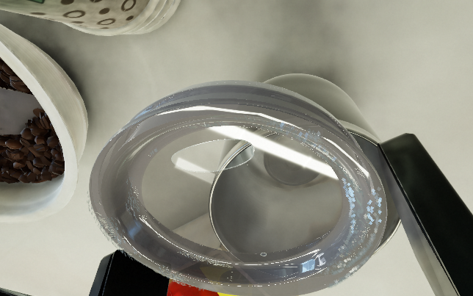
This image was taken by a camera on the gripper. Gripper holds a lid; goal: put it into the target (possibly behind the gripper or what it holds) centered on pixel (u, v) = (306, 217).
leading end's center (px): (246, 195)
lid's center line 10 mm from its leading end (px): (243, 219)
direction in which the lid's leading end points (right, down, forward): [-0.01, -0.65, 0.76]
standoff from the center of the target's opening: 1.05 cm
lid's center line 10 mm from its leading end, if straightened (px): (242, 215)
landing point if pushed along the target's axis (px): (249, 178)

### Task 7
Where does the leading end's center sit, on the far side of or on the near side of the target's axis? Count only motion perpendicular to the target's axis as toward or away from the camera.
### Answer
near side

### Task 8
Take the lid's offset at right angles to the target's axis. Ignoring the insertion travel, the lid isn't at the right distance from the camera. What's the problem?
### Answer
It's too close to the camera.

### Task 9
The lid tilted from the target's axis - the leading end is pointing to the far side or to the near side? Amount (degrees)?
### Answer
9.5 degrees to the near side

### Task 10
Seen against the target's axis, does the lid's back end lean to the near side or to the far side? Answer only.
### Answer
far side
